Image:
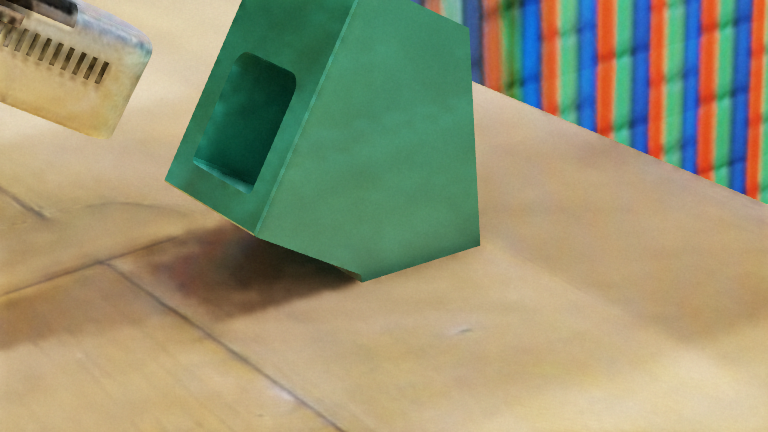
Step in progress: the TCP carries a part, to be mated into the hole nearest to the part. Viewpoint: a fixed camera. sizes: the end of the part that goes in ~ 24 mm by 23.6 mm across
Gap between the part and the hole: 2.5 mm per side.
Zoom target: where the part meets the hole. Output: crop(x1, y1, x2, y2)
crop(0, 0, 430, 430)
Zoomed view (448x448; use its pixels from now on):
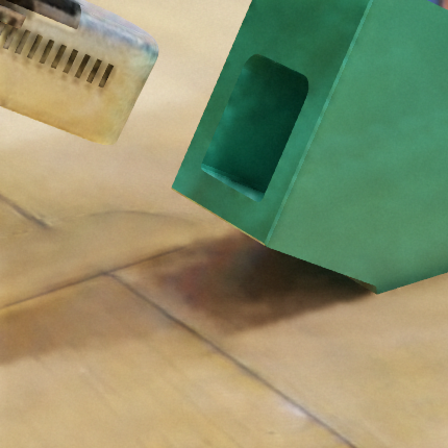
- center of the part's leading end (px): [133, 89]
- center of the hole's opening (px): [255, 125]
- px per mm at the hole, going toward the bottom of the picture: 4.6
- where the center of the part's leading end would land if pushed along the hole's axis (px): [252, 136]
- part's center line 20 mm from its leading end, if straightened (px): [53, 57]

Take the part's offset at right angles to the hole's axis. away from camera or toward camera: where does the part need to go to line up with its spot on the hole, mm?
away from camera, 1 mm

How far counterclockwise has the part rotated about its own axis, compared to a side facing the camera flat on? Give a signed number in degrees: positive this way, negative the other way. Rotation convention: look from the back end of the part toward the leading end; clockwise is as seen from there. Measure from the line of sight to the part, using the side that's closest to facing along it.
-9

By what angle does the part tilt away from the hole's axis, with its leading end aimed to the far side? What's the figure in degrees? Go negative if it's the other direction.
+1

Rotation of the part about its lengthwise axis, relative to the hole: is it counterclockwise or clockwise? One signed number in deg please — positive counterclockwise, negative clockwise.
-5

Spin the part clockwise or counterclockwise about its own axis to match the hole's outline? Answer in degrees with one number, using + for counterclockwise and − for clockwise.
+5
